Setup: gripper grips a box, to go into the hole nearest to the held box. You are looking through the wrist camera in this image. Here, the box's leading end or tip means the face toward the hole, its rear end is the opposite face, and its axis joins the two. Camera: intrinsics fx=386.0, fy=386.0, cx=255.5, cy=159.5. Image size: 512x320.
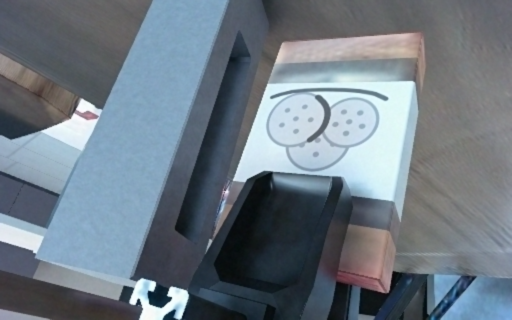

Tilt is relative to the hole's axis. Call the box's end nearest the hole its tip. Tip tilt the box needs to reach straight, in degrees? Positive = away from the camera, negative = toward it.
-9°

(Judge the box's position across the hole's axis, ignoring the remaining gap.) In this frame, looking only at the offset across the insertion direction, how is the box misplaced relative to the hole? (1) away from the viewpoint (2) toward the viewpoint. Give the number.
1

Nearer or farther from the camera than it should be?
farther

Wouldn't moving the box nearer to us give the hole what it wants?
Yes

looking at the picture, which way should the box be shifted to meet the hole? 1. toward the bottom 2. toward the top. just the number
2

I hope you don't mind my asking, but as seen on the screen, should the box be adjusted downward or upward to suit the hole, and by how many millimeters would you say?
Upward, 3 mm

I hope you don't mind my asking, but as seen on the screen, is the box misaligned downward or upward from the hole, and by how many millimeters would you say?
Downward, 3 mm
